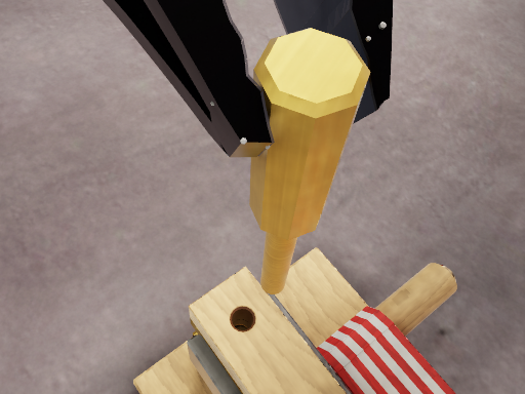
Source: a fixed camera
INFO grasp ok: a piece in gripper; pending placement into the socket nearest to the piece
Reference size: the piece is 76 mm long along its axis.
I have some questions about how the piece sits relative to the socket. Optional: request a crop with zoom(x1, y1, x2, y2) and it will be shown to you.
zoom(190, 220, 340, 370)
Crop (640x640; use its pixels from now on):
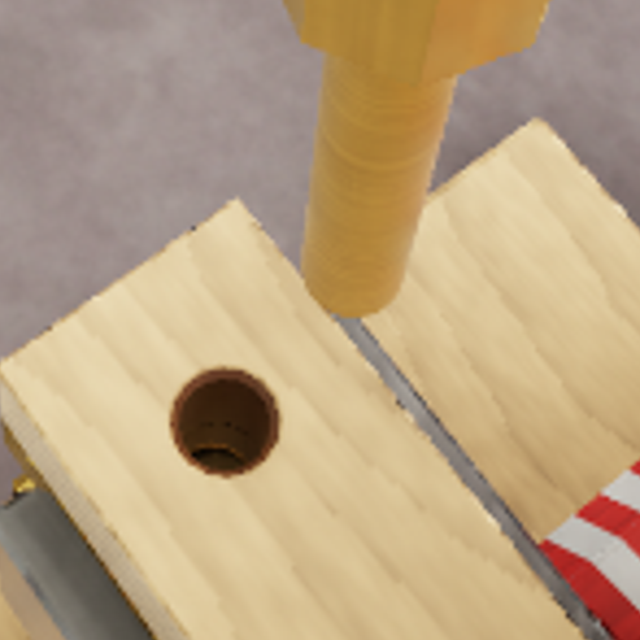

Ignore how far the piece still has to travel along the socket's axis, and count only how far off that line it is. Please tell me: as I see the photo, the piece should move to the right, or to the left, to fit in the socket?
To the left

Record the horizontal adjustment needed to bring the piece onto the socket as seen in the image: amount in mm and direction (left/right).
5 mm left

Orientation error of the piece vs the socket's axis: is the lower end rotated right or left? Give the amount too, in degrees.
Right, 2 deg

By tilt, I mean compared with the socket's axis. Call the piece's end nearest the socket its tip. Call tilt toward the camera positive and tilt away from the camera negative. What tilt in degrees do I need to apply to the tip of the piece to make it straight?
+3°

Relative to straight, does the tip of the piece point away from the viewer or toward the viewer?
away

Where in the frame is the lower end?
[351, 273]

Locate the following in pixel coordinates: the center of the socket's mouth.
[225, 421]

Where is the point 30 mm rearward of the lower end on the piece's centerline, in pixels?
[389, 70]

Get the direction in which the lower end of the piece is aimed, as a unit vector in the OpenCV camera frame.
[-0.04, 0.46, 0.89]

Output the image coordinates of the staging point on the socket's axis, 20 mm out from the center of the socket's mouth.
[243, 331]

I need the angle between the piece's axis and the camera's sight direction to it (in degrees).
18 deg

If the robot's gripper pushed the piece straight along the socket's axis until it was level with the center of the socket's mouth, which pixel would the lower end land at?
[303, 424]

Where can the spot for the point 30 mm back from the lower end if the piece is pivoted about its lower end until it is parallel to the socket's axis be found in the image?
[424, 45]
